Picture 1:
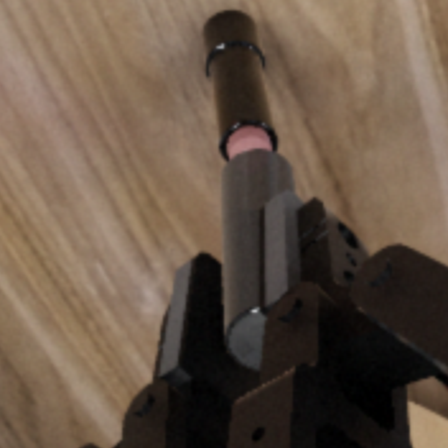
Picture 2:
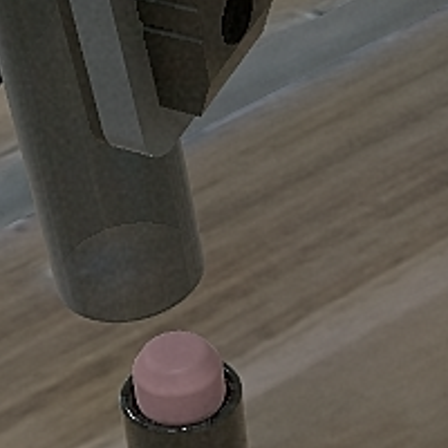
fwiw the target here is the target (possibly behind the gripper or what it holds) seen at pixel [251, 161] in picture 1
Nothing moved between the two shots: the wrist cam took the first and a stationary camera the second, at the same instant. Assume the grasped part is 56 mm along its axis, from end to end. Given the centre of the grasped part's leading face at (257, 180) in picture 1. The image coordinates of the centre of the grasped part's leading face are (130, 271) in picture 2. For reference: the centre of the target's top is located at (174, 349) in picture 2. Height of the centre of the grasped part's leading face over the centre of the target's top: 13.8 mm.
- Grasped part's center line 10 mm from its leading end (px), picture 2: (115, 208)
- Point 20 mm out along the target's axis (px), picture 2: (157, 221)

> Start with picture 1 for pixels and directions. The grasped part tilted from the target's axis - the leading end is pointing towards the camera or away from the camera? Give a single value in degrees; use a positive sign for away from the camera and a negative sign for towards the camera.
4.7

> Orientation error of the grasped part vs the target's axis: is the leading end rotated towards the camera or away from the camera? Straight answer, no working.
Away
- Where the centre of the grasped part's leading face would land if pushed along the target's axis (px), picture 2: (143, 358)

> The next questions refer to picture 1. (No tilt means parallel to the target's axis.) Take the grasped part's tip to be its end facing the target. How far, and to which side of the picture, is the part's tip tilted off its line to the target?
3.1° to the right

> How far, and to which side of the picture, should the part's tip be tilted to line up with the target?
3.1° to the left

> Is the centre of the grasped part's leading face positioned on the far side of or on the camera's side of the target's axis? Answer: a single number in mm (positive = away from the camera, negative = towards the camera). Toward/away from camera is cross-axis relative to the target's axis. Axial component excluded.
-4.2

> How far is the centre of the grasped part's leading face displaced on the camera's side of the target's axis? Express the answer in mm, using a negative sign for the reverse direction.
4.2
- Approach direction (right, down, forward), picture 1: [-0.13, -0.57, 0.81]
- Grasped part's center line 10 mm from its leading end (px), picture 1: (259, 204)
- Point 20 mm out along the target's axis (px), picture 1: (260, 210)
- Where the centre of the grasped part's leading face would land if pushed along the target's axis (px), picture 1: (251, 147)
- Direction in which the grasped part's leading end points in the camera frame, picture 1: [-0.06, -0.51, 0.86]

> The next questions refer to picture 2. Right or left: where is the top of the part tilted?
left
